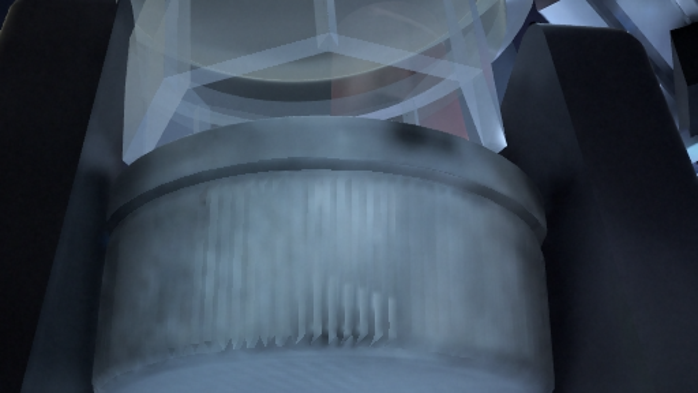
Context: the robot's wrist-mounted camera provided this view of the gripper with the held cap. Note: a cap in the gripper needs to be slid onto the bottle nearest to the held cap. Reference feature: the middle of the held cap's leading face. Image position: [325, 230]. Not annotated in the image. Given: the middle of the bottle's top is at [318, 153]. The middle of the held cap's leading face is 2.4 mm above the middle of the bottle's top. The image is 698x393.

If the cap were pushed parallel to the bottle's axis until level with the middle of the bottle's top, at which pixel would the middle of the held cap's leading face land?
[322, 198]
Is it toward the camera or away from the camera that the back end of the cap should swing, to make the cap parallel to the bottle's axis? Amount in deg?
away, 1 deg
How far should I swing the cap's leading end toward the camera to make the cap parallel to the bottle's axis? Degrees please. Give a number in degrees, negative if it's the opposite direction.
1
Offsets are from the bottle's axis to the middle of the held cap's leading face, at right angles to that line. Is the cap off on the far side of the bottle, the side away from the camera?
Yes
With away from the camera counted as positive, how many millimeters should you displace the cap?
-6 mm
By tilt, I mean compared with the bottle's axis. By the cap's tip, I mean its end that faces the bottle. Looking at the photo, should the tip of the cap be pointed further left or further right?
It should be pointed further left.
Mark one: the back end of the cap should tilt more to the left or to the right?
right
